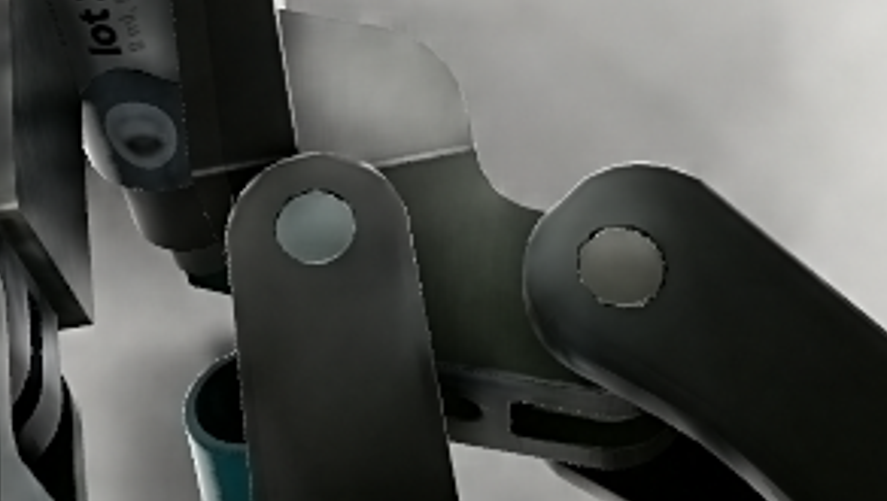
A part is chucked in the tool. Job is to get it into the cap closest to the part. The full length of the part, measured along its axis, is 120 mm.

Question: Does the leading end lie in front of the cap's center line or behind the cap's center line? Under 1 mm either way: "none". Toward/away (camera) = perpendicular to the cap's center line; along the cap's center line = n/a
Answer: Behind
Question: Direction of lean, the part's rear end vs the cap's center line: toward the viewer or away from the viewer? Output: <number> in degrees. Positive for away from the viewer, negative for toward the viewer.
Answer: -12
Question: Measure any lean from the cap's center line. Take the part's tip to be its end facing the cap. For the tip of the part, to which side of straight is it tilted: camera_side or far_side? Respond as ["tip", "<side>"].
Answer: ["tip", "far_side"]
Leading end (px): [225, 284]
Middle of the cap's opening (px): [255, 395]
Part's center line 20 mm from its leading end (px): [186, 156]
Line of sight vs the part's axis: 40 degrees
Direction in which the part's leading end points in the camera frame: [0.18, 0.75, 0.64]
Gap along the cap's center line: 13.9 mm
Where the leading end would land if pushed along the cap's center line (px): [255, 380]
